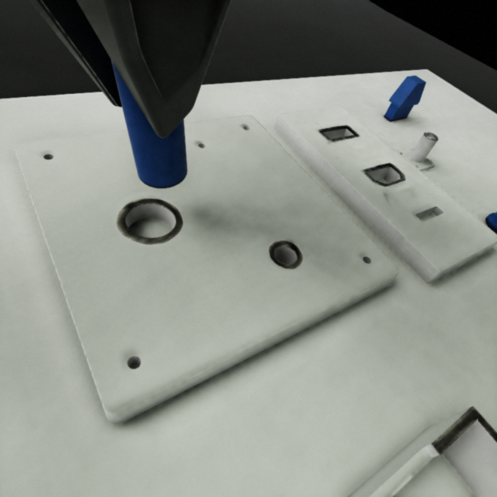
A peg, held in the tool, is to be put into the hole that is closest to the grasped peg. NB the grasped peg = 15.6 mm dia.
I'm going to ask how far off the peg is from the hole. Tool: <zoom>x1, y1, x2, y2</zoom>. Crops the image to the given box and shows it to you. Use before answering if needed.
<zoom>90, 100, 250, 260</zoom>
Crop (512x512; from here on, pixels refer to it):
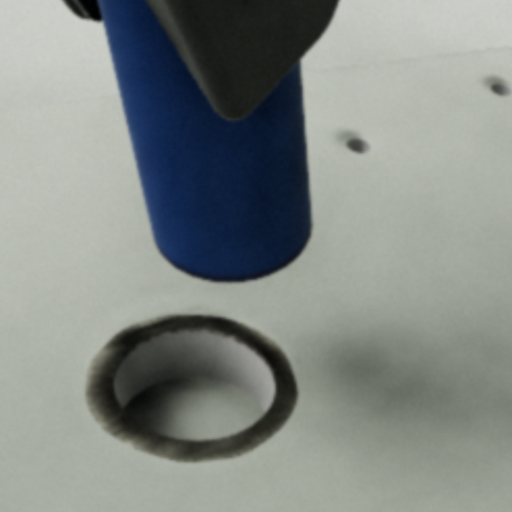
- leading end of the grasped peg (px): (233, 228)
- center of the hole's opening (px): (196, 381)
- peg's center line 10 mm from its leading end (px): (221, 150)
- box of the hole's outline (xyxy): [113, 327, 275, 440]
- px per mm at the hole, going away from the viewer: 6.5
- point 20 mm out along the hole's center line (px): (197, 238)
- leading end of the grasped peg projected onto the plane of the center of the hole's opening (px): (228, 361)

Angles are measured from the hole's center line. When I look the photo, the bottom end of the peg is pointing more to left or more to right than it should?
right

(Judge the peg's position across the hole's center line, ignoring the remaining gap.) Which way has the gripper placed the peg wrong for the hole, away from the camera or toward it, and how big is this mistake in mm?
Away from the camera, 3 mm.

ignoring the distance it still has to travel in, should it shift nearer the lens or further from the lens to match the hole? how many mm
nearer the lens, 3 mm

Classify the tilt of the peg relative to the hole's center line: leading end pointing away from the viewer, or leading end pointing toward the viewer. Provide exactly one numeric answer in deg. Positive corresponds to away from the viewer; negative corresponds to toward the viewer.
6

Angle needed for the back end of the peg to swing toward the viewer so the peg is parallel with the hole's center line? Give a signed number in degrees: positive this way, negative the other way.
-6
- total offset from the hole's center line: 5 mm
